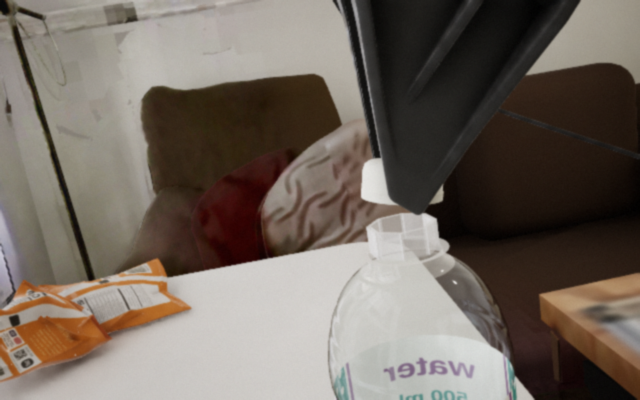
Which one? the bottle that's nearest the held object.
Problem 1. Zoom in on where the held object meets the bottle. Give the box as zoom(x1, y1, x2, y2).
zoom(310, 140, 450, 280)
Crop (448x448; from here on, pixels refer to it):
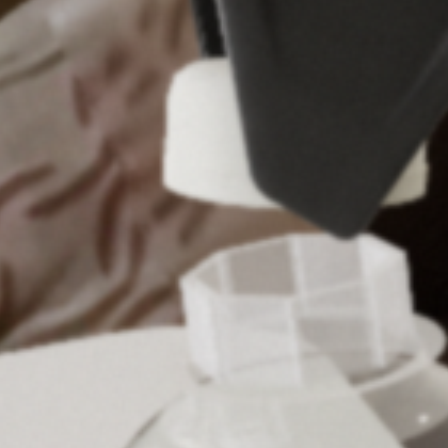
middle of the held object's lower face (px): (293,184)
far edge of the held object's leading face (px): (288,162)
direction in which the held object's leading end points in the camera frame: [-0.01, 0.98, 0.18]
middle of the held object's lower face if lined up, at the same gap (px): (284,218)
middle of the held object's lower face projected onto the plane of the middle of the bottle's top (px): (299,229)

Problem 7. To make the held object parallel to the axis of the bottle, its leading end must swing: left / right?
right

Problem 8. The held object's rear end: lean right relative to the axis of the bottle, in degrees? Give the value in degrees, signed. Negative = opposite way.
+9

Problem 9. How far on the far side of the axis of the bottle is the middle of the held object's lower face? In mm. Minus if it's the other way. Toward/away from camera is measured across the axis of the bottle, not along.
+13.2

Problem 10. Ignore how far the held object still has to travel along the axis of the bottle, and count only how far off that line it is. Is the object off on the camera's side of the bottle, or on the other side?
the other side

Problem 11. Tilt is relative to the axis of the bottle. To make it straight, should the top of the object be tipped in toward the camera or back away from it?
It should be tipped 4 degrees in toward the camera.

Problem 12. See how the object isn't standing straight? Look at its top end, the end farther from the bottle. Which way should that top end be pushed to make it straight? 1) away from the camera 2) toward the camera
2
